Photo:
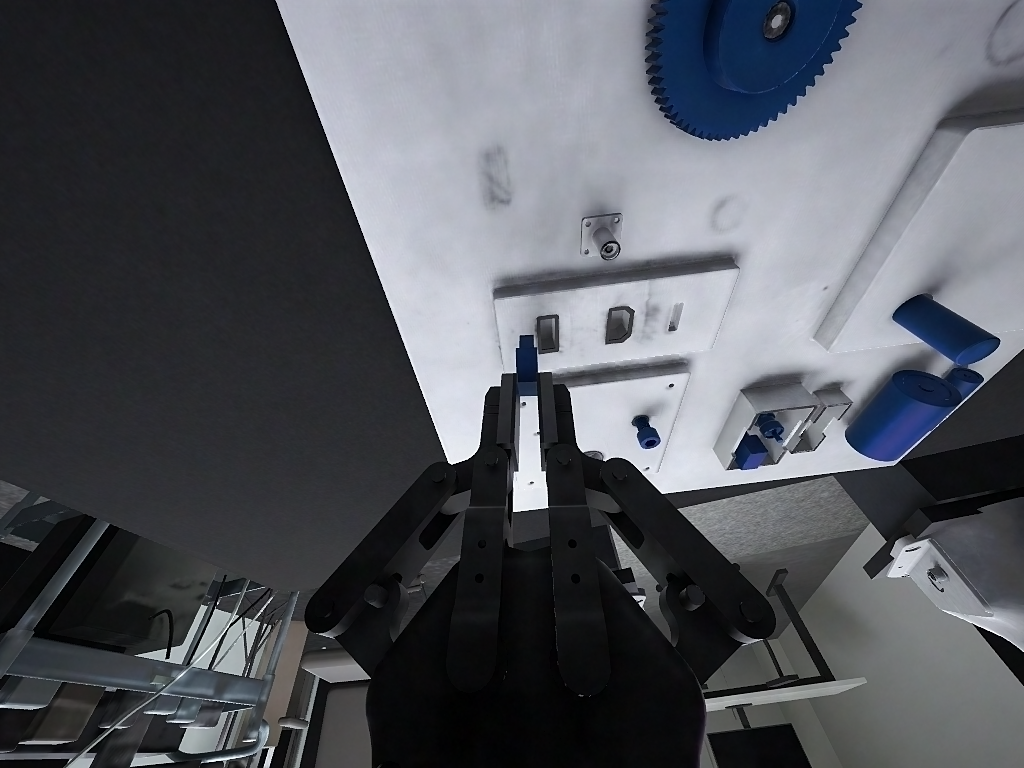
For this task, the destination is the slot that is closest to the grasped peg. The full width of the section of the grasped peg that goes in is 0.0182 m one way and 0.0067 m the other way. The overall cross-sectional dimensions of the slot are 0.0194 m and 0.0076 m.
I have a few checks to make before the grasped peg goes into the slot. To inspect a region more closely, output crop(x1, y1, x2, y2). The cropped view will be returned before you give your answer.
crop(470, 280, 590, 400)
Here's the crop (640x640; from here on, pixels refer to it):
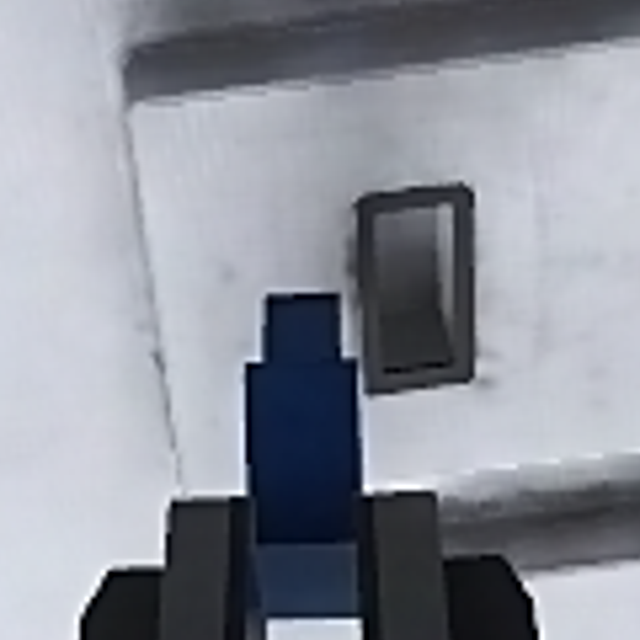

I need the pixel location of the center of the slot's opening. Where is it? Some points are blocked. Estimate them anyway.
(416, 292)

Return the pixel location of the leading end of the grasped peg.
(307, 369)

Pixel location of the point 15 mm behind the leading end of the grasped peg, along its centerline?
(307, 487)

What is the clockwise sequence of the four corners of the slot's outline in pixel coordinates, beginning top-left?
(372, 213), (454, 202), (456, 366), (380, 375)

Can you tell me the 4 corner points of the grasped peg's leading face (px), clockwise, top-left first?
(263, 295), (339, 291), (347, 438), (277, 440)

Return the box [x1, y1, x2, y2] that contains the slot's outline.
[372, 202, 456, 375]

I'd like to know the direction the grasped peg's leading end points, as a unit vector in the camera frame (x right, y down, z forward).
[0.03, -0.75, 0.66]

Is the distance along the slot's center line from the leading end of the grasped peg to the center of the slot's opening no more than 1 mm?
No

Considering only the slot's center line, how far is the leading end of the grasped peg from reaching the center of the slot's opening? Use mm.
10.7 mm

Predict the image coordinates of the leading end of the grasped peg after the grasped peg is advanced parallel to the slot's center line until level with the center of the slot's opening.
(294, 299)

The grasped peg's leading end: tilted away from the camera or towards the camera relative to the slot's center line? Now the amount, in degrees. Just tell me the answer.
3° towards

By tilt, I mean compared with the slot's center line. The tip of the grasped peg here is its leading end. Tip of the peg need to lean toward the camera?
No

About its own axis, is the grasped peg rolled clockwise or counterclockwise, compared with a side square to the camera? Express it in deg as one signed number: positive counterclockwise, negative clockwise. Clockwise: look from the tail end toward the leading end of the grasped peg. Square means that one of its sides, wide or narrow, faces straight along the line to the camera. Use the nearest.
3

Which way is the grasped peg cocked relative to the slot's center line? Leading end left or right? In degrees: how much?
7° right

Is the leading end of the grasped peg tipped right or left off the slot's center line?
Right

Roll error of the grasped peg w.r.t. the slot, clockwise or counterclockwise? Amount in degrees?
0°
